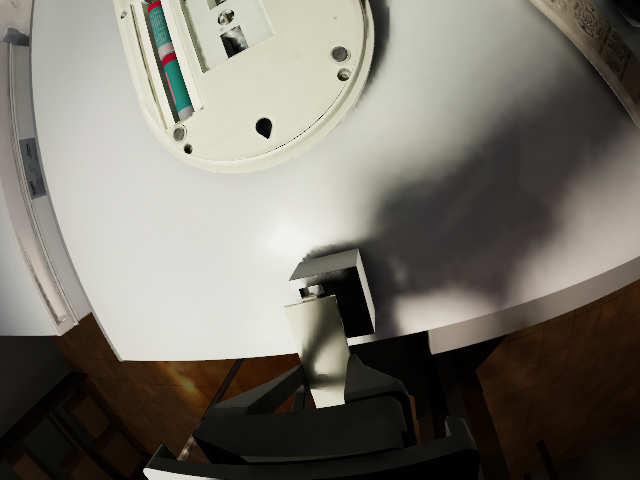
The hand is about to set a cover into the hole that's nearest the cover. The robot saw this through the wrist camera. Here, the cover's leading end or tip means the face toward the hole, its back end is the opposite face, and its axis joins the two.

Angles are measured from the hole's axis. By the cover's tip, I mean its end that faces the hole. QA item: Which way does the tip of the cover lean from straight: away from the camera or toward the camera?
The tip leans 13° away from the camera.

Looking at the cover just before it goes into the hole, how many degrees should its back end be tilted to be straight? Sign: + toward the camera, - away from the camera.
-13°

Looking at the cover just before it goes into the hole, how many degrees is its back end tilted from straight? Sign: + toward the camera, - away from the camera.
+13°

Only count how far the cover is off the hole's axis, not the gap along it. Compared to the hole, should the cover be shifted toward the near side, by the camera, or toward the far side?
Toward the far side, 2.0 mm.

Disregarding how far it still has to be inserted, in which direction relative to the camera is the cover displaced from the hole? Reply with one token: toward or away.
toward
